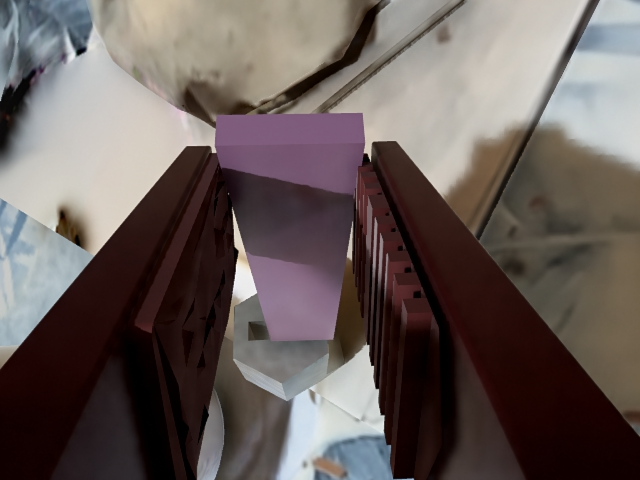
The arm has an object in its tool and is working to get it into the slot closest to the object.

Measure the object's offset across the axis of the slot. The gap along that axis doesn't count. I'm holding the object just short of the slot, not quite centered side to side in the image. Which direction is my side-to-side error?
Rightward.
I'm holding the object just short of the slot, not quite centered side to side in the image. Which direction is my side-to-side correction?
Leftward.
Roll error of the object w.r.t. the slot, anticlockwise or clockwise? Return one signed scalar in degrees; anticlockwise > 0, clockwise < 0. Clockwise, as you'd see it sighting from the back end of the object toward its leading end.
-1
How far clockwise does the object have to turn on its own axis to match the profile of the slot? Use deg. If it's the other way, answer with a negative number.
-1
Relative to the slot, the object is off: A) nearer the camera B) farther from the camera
A
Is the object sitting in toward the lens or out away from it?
in
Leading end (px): (302,332)
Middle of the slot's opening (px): (280,329)
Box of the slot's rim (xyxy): [248, 318, 313, 340]
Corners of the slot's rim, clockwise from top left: (248,321), (312,318), (313,337), (248,340)
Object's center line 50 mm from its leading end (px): (298,274)
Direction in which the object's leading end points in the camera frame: [-0.02, 0.43, 0.90]
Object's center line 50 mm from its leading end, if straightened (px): (298,272)
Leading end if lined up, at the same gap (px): (280,326)
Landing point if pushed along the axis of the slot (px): (302,335)
